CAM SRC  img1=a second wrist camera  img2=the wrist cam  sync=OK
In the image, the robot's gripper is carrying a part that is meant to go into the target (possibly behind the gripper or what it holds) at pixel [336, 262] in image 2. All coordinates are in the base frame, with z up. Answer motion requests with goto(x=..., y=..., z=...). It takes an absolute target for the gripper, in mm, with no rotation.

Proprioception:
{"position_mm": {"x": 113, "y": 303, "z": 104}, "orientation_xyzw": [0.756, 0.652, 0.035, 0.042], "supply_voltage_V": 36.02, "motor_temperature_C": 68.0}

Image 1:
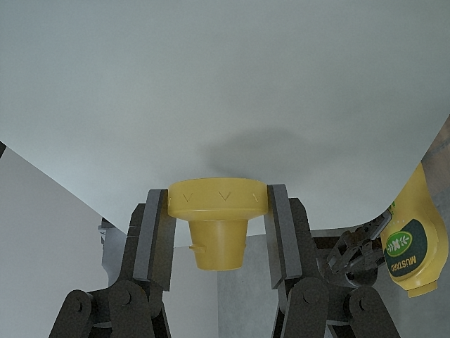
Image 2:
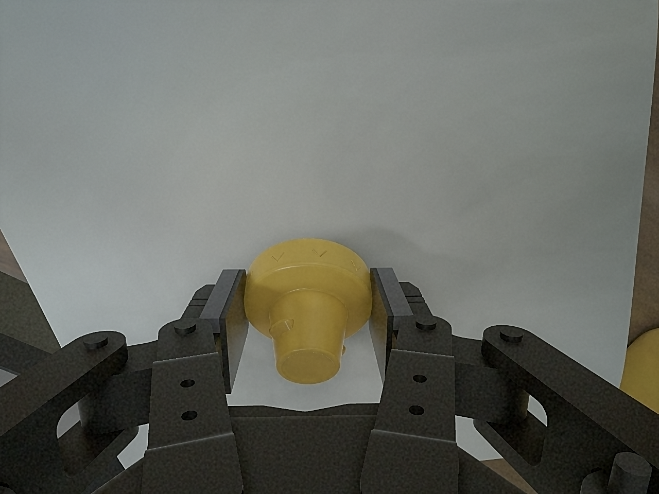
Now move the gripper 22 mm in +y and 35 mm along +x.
goto(x=148, y=325, z=104)
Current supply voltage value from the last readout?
36.02 V
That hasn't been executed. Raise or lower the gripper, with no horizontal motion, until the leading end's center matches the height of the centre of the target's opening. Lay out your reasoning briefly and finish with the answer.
Now at {"x": 113, "y": 303, "z": 104}
Move by {"x": 0, "y": 0, "z": -12}
x: 113 + 0 = 113
y: 303 + 0 = 303
z: 104 - 12 = 92
Final answer: goto(x=113, y=303, z=92)
